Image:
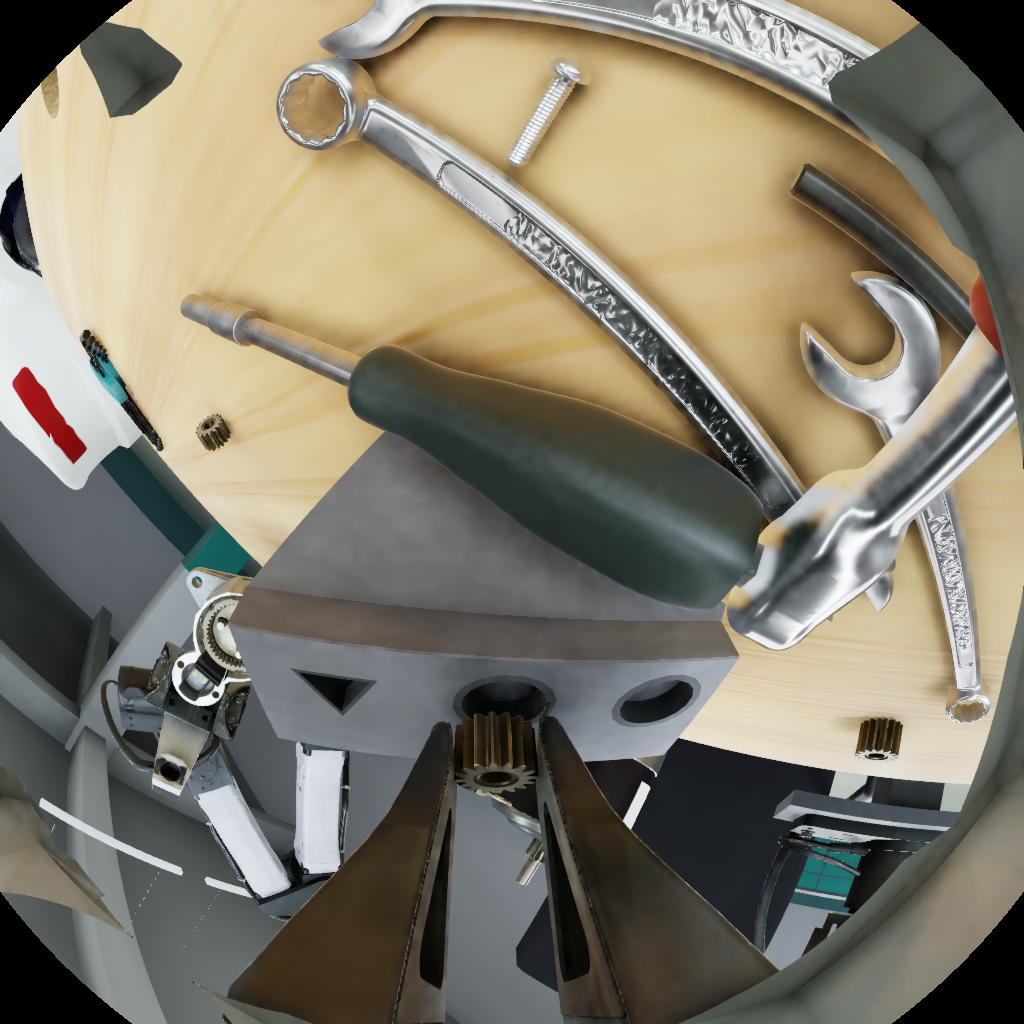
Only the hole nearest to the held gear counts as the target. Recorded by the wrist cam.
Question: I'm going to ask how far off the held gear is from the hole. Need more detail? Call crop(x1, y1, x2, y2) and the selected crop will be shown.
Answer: crop(420, 640, 600, 820)
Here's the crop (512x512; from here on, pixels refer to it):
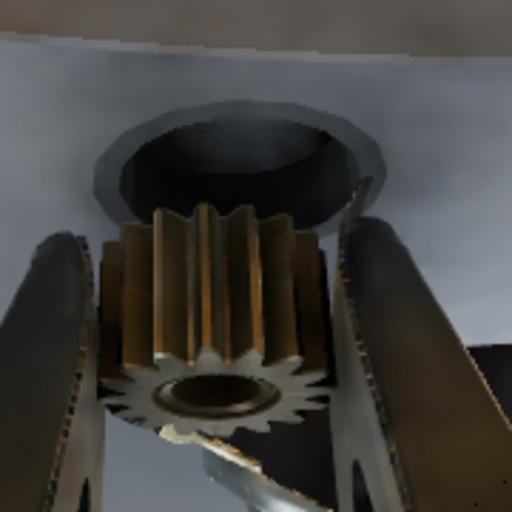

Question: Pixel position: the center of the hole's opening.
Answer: [240, 185]

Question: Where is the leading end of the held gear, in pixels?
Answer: [212, 257]

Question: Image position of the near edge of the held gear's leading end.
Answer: [207, 200]

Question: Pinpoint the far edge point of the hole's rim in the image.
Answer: [242, 244]

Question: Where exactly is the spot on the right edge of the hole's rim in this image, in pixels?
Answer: [360, 178]

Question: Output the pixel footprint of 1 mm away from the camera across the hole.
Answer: 6.2

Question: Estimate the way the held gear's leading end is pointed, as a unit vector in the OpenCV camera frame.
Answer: [-0.05, -0.54, 0.84]

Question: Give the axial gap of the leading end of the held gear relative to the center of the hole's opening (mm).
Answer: 6 mm

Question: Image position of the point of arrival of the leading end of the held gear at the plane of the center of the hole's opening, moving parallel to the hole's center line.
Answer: [209, 198]

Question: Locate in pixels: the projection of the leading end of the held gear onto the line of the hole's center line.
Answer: [243, 244]

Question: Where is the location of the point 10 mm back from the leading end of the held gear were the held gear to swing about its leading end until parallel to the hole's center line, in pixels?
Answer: [216, 363]

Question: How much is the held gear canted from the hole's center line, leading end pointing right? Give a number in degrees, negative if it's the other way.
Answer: 0.7

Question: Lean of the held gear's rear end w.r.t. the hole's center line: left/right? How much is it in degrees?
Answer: Left, 0.7°

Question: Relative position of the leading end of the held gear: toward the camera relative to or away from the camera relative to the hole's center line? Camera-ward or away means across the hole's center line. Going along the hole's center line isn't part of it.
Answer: Away

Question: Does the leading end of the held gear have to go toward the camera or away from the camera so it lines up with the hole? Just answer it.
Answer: Toward

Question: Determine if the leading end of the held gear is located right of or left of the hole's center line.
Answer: Left

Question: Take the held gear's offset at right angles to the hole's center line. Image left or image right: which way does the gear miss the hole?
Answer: Image left

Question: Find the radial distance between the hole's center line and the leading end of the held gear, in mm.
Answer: 3 mm
